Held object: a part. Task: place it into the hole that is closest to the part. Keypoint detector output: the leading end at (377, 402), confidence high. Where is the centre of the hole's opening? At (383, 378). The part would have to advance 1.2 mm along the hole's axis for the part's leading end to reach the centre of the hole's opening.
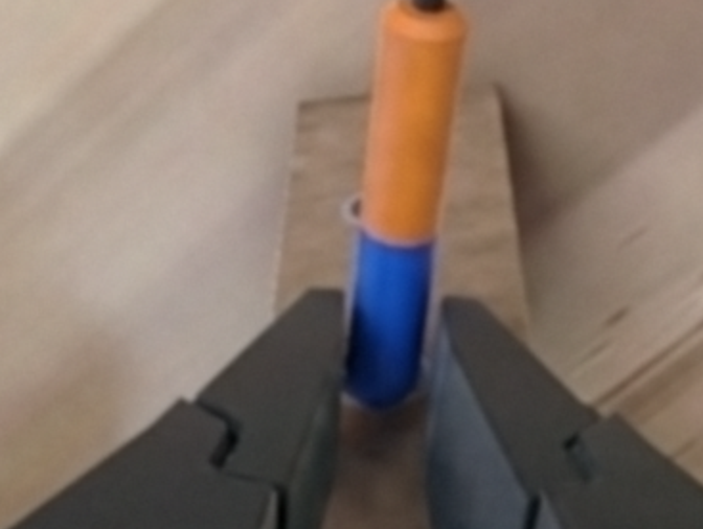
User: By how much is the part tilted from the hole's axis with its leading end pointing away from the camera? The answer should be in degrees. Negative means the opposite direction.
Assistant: +9.4
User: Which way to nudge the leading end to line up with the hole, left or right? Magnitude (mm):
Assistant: Right, 1 mm
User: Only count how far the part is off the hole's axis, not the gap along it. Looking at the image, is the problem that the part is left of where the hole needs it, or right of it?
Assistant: It's left of it.
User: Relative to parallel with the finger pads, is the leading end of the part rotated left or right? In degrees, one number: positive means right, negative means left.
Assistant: -0.5
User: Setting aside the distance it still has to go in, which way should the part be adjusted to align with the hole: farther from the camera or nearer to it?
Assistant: Farther
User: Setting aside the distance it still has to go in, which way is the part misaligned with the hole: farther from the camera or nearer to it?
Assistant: Nearer
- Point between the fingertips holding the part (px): (387, 306)
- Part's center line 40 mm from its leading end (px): (417, 83)
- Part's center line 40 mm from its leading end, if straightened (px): (325, 58)
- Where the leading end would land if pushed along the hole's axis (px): (379, 411)
